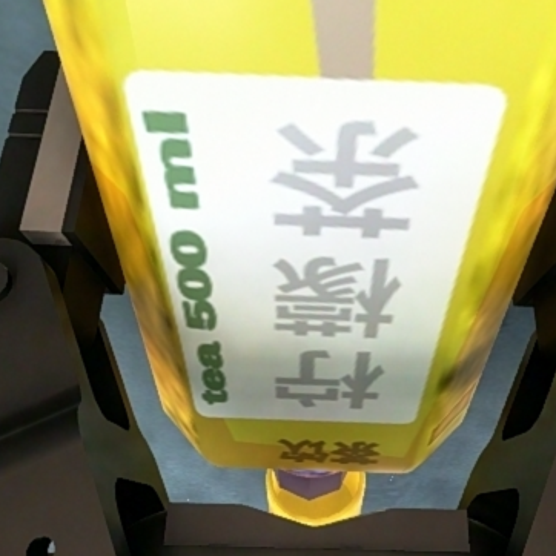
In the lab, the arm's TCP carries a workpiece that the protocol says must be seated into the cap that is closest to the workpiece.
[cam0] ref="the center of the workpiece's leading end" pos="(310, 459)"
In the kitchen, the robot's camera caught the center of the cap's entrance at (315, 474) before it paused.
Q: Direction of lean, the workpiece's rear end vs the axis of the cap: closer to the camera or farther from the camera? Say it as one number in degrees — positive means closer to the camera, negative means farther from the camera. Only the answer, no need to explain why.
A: 2
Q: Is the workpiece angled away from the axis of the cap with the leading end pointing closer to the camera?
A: No
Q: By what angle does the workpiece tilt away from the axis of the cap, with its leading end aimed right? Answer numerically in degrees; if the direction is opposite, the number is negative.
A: -1
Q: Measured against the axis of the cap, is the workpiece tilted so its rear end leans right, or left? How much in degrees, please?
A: Right, 1°
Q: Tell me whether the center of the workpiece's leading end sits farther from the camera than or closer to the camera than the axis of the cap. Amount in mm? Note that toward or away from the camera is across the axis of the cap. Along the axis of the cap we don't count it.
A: Farther, 2.4 mm
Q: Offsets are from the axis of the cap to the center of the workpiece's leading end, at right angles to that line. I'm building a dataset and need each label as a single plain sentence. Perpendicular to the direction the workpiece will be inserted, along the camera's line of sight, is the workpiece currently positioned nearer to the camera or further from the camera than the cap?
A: It is positioned further from the camera.
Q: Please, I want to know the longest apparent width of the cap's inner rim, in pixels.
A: 86 px
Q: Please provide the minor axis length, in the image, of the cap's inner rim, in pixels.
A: 81 px
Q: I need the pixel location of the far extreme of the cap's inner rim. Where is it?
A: (316, 435)
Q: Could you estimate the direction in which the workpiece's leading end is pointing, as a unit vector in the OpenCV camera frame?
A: [-0.03, 0.69, 0.72]
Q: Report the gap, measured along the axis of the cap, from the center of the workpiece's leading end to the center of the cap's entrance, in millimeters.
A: 4.5 mm
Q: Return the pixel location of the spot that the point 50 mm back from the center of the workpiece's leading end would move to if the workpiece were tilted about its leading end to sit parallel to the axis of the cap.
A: (312, 354)
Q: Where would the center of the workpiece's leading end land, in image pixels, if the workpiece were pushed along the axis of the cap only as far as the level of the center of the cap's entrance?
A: (310, 467)
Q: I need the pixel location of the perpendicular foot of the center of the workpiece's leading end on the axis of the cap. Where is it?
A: (316, 467)
